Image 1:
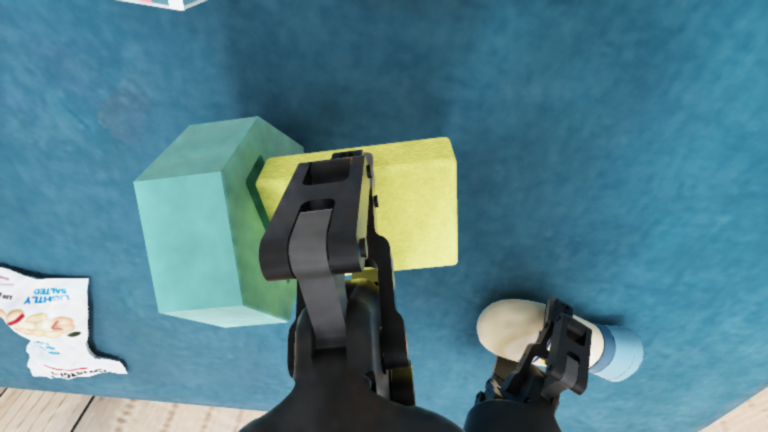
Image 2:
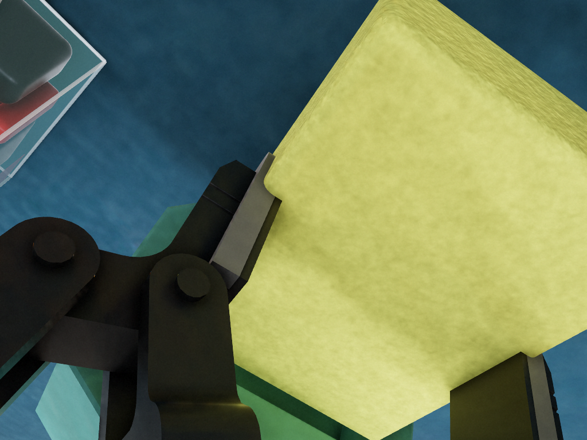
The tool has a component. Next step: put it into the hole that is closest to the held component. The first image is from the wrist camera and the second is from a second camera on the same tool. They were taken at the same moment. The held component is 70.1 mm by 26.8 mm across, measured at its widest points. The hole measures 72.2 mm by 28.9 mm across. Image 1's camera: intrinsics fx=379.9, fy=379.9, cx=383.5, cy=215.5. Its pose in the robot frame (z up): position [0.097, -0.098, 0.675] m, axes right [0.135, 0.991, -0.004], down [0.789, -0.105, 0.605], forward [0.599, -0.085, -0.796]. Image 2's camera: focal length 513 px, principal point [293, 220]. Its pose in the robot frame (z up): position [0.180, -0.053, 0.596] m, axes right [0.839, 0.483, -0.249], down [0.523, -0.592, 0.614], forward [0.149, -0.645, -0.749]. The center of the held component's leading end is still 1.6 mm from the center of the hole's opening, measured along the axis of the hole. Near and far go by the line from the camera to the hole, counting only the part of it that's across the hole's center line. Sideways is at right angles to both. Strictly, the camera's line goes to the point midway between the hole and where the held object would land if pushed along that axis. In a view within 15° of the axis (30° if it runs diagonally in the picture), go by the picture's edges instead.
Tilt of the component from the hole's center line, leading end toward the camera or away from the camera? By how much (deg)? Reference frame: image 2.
toward, 1 deg
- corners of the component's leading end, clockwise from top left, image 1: [265, 157], [299, 251], [292, 281], [252, 183]
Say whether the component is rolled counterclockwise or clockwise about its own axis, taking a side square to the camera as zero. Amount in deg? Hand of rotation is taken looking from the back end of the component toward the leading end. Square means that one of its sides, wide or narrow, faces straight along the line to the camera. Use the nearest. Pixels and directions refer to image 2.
counterclockwise, 25 deg
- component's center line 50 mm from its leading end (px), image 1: [367, 213]
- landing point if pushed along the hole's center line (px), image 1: [276, 222]
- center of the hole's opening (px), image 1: [275, 222]
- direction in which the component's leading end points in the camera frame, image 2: [-0.49, 0.59, 0.64]
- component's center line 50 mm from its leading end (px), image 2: [387, 258]
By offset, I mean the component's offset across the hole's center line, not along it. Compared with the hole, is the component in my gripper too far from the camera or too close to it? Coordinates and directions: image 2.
It's too far from the camera.
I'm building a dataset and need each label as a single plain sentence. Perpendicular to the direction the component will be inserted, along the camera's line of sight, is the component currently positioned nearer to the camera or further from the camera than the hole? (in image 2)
It is positioned further from the camera.
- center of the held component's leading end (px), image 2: [284, 350]
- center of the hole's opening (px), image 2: [275, 355]
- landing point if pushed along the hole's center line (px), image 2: [281, 353]
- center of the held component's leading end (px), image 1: [279, 222]
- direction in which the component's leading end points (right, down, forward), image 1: [-0.99, 0.10, 0.07]
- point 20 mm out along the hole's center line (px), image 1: [310, 218]
